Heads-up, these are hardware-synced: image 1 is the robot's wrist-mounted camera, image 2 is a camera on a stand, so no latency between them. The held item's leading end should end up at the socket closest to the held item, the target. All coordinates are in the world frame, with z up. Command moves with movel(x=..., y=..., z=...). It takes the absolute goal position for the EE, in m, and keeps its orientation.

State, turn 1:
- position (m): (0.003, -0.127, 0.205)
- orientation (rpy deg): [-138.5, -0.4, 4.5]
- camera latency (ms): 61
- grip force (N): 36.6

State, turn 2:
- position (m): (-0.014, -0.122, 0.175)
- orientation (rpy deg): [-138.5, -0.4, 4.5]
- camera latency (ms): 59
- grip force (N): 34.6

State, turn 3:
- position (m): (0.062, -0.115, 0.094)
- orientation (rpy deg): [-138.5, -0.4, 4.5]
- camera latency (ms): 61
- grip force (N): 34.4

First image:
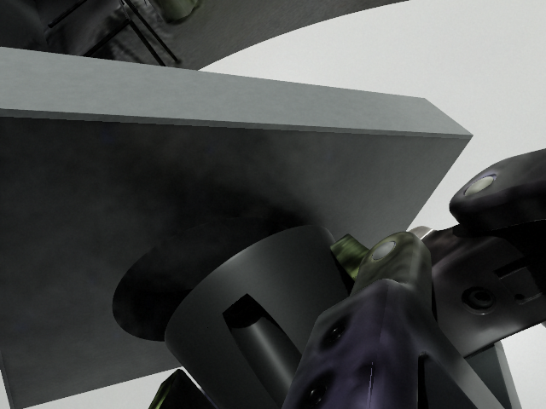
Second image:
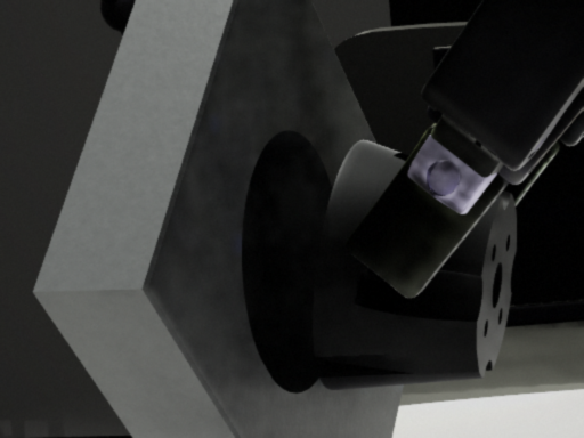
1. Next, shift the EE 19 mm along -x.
movel(x=0.043, y=-0.115, z=0.094)
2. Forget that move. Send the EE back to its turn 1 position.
movel(x=0.003, y=-0.127, z=0.205)
